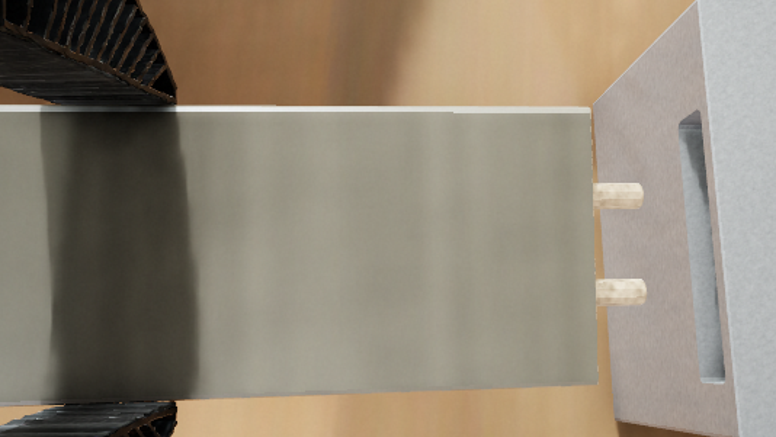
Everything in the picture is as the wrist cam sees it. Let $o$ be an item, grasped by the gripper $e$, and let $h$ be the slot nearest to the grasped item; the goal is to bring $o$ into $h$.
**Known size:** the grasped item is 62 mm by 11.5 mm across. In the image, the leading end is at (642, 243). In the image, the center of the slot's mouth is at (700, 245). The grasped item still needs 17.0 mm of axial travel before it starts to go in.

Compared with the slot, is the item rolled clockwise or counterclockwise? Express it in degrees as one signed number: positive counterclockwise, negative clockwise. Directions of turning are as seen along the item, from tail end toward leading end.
-8
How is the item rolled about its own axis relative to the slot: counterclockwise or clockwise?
clockwise
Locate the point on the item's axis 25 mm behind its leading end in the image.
(535, 245)
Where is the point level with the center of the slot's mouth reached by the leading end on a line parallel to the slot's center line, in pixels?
(712, 242)
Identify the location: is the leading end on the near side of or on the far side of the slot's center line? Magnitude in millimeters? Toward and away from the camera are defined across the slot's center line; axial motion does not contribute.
7 mm to the near side
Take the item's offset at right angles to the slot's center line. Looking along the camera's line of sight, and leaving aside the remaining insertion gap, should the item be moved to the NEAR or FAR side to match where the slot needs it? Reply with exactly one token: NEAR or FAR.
FAR
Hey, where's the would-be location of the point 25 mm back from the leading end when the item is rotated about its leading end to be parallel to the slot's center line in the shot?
(535, 244)
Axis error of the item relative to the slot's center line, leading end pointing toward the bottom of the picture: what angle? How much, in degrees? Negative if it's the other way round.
0
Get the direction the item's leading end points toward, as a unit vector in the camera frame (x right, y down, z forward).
[0.99, -0.01, 0.12]
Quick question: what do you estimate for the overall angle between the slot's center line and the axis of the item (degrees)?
1
